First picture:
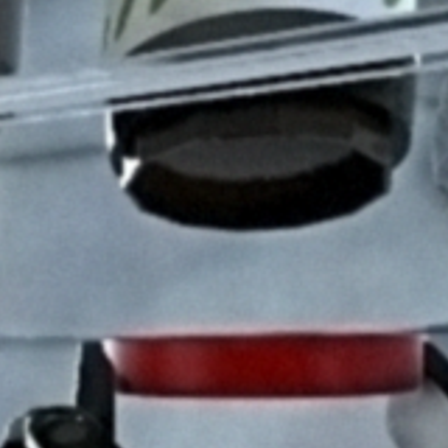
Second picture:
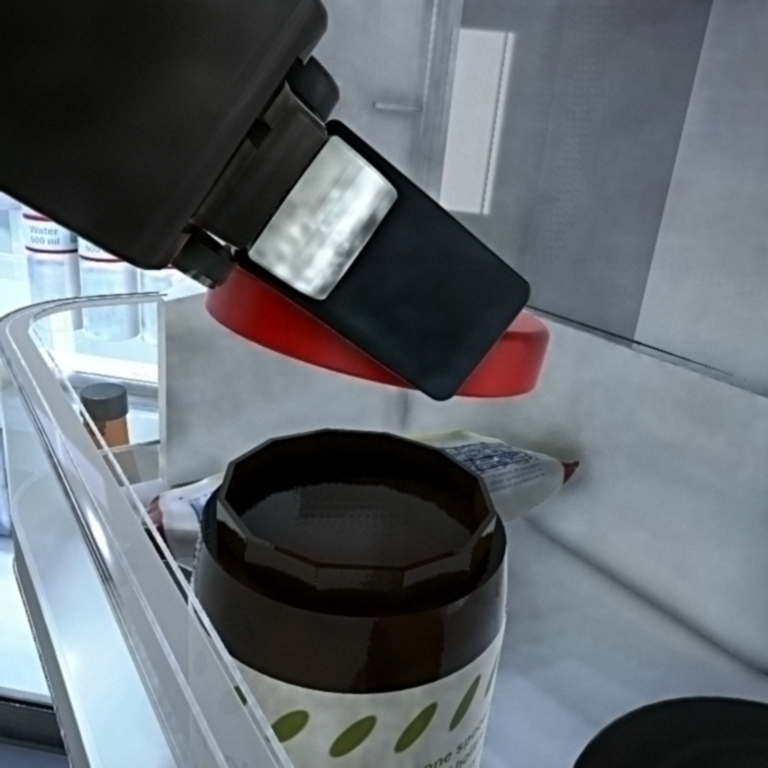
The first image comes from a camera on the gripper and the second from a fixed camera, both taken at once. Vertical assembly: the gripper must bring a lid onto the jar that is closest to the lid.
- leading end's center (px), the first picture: (255, 337)
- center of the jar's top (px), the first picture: (253, 191)
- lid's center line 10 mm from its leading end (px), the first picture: (256, 384)
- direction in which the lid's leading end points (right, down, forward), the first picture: [-0.02, -1.00, 0.05]
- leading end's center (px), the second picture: (373, 338)
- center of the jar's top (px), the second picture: (358, 486)
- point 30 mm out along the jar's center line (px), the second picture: (372, 351)
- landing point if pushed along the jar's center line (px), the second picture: (358, 485)
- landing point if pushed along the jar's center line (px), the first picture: (256, 191)
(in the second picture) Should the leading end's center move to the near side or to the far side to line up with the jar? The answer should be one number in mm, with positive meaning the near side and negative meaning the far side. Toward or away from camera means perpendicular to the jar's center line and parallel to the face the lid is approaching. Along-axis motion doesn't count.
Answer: 0.6
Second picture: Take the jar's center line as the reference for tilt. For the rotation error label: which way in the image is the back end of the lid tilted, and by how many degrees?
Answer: Right, 8°
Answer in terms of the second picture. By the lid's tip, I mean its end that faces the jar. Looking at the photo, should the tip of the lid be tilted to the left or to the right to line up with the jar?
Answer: To the right.
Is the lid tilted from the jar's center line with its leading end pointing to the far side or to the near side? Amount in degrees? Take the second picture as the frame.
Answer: near side, 6 degrees
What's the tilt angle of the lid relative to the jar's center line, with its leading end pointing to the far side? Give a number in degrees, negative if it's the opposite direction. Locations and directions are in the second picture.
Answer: -6
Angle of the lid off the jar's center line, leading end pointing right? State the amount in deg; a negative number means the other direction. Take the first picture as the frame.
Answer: -2
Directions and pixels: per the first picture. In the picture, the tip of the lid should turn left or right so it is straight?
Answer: right
